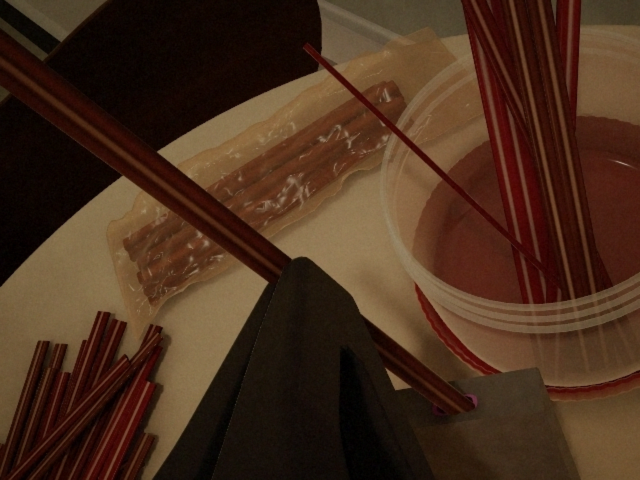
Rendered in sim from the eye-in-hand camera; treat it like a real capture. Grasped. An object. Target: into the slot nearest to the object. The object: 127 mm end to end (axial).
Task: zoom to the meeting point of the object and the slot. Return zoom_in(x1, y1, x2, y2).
zoom_in(400, 300, 540, 440)
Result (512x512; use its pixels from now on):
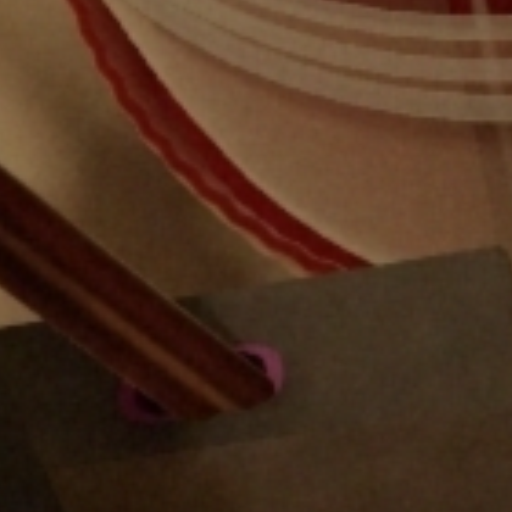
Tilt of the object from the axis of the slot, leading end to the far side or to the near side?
Far side
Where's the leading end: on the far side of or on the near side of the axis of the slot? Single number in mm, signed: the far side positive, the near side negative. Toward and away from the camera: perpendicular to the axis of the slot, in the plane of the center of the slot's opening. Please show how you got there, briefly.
Leading end at [225, 399], slot at [199, 383]
Gap along the axis ≈ 1.2 mm
Pushed straight in, it lands at [231, 411]
Its miss has a component of 38.6 px to the near side
Scale that way ≈ 14.72 px/mm
Offset = 38.6 / 14.72 = 2.6 mm
Answer: -2.6
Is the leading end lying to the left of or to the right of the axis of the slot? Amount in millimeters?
0.9 mm right
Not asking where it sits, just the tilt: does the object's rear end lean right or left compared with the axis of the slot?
Left
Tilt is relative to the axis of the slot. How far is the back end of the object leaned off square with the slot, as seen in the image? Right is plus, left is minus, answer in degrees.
-14°
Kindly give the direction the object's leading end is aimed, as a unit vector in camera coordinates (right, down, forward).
[0.58, 0.49, 0.65]
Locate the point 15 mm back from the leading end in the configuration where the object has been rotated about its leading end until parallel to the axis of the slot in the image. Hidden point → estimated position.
[143, 242]
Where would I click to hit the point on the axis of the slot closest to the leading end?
[193, 372]
